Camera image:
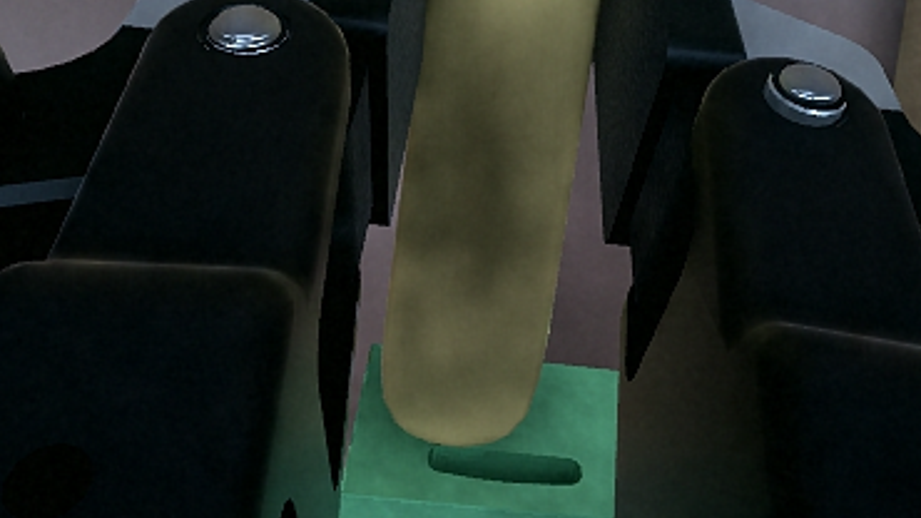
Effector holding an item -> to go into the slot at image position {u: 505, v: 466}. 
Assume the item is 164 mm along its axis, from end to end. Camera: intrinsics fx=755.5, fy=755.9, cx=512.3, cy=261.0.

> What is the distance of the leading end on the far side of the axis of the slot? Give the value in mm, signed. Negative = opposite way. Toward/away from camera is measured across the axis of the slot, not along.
2
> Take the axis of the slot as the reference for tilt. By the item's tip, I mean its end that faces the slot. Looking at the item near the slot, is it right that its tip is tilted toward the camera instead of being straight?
Yes
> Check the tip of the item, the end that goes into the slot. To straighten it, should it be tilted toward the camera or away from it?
Away from it
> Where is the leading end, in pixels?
(450, 441)
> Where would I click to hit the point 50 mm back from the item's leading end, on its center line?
(490, 175)
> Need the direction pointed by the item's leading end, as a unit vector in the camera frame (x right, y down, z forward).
[-0.15, 0.81, 0.57]
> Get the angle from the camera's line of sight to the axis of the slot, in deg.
35 degrees
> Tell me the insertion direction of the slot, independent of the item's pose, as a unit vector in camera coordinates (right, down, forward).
[-0.15, 0.75, 0.65]
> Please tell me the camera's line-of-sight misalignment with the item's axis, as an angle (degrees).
42 degrees
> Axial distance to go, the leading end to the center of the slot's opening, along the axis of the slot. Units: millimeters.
1 mm
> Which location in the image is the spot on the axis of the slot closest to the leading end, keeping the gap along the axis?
(506, 463)
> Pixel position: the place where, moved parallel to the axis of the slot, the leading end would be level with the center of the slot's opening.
(450, 444)
